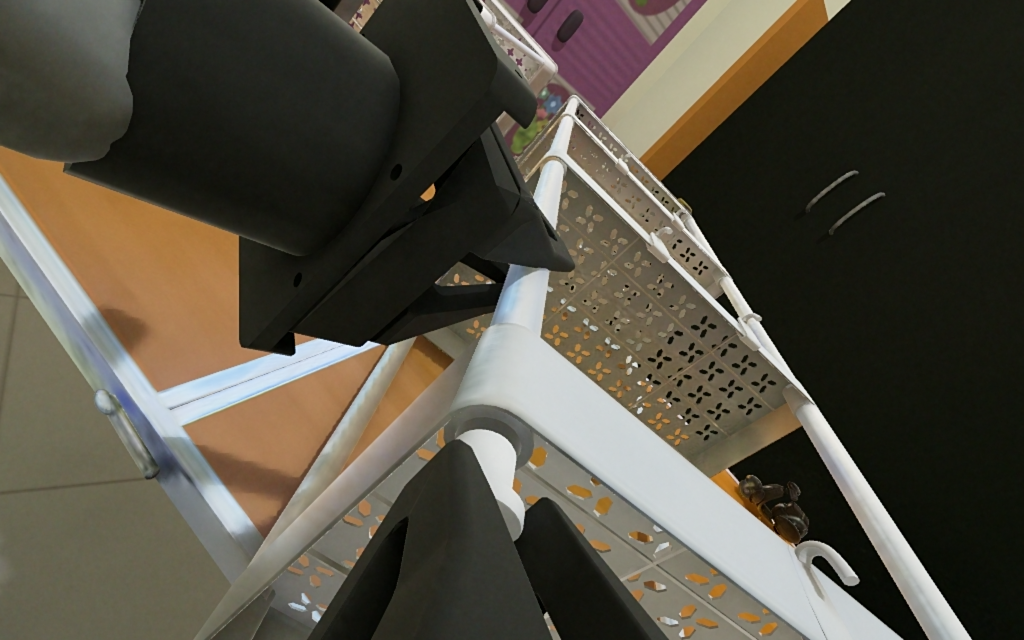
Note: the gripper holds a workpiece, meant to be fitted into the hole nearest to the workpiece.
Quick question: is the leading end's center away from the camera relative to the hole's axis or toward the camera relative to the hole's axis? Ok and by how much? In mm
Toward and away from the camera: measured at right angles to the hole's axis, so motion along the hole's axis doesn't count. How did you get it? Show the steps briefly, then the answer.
Leading end at (484, 450), hole at (487, 443)
Gap along the axis ≈ 2.6 mm
Pushed straight in, it lands at (486, 440)
Its miss has a component of 2.0 px toward the camera
Scale that way ≈ 3.55 px/mm
Offset = 2.0 / 3.55 = 0.6 mm
Answer: toward, 0.6 mm
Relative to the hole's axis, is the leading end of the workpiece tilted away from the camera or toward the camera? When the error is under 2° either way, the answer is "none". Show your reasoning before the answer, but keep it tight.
If it were straight, the workpiece would be seen about 47° from end-on
It's seen about 51° from end-on
Its tail end leans 51 - 47 = 4° away from the camera, so its leading end points toward the camera
Answer: toward
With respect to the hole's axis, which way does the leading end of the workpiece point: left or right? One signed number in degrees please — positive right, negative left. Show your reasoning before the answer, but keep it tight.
Leading end at (484, 450)
10 mm back along its center line: (474, 493)
If it were straight, that would be at (474, 490)
The difference has a component of 1.3 px right
At about 5.54 px/mm, that's 1.3 / 5.54 = 0.2 mm
Its tail end leans asin(0.2 / 10) = 1° that way, so its leading end points left
Answer: -1
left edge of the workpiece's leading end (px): (452, 442)
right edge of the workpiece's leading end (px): (516, 457)
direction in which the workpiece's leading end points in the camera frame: [0.13, -0.56, 0.82]
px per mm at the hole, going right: 4.9
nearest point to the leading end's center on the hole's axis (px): (485, 452)
